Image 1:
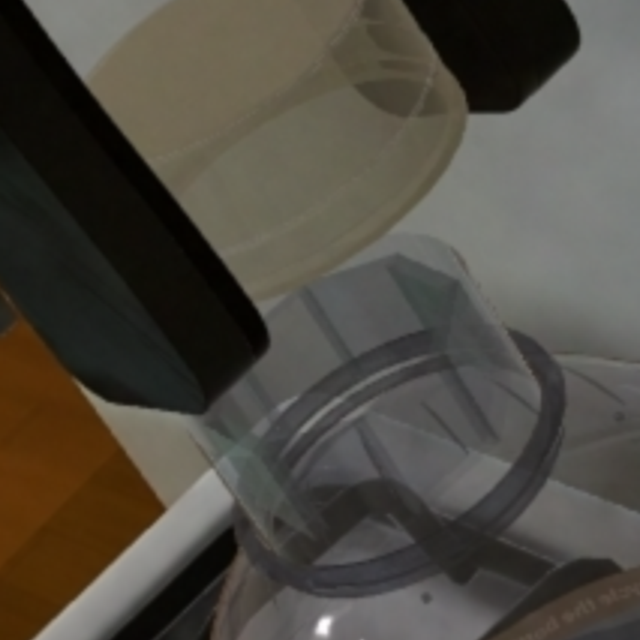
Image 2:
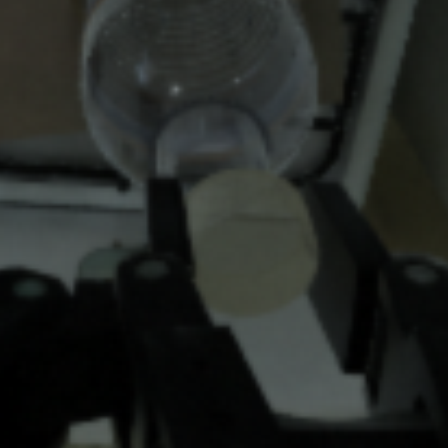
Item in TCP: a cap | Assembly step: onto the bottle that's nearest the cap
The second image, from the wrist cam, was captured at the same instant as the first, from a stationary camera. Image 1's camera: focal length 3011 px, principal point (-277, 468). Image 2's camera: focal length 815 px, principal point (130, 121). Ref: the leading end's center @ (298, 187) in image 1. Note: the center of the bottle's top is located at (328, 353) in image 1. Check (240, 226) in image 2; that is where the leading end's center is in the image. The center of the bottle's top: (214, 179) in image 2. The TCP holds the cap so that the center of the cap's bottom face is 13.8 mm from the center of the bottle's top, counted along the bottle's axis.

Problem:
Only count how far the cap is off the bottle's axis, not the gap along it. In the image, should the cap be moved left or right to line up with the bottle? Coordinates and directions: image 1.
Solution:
Left
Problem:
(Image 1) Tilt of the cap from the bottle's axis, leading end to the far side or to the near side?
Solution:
near side
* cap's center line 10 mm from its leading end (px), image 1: (232, 86)
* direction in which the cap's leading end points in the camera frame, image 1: [0.56, 0.71, 0.42]
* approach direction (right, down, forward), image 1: [0.56, 0.69, 0.46]
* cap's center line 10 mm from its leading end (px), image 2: (248, 255)
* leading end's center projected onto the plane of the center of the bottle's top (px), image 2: (233, 188)
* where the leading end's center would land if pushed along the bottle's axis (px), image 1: (382, 319)
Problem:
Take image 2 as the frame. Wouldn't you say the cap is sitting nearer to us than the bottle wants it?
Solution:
No
